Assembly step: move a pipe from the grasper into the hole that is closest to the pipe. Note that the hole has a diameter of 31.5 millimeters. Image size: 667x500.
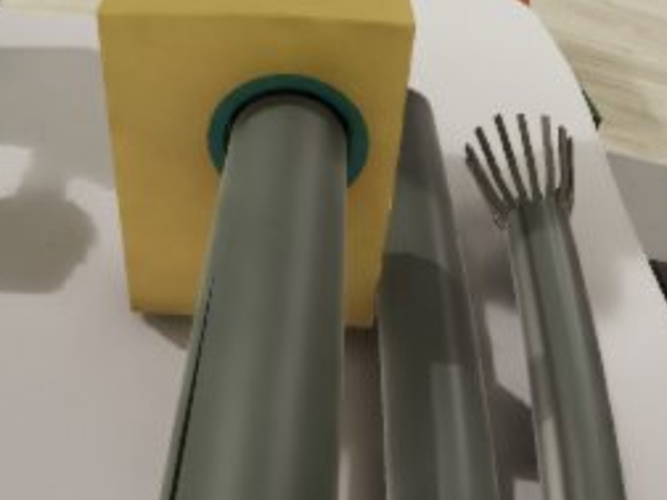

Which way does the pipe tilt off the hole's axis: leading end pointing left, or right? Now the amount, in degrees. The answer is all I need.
1° right
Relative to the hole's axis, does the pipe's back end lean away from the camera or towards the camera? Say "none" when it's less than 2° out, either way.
none
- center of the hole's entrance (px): (288,144)
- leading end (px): (288,143)
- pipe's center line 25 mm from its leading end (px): (282,202)
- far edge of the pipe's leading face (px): (284,190)
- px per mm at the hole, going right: 4.1
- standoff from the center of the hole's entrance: 2.3 mm
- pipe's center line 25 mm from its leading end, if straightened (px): (283,205)
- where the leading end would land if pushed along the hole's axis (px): (288,138)
